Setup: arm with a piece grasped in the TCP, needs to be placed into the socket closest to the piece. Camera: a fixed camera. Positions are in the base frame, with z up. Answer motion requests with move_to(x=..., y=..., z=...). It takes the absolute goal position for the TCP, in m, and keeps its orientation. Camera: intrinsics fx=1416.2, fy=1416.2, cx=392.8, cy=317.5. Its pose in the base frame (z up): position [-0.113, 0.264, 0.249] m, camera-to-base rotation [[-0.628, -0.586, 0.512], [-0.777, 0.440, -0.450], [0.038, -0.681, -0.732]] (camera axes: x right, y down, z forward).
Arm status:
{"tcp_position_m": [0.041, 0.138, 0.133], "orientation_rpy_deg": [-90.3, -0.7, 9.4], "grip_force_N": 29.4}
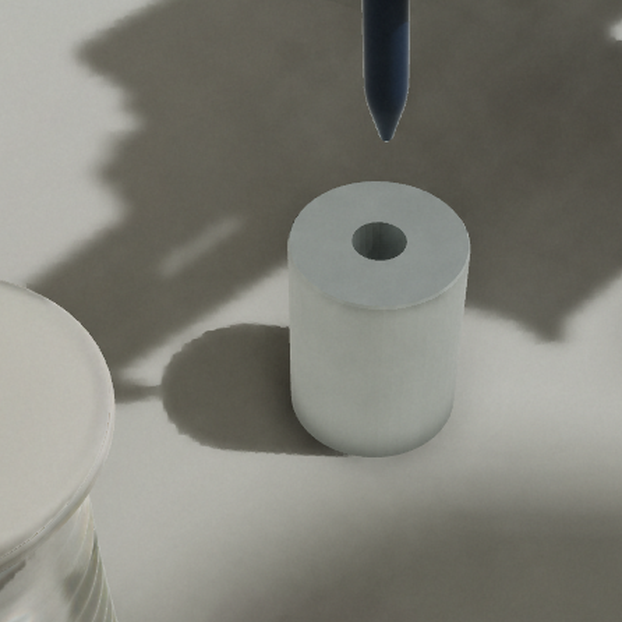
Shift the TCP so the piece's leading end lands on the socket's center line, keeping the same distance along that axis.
move_to(x=0.044, y=0.136, z=0.133)
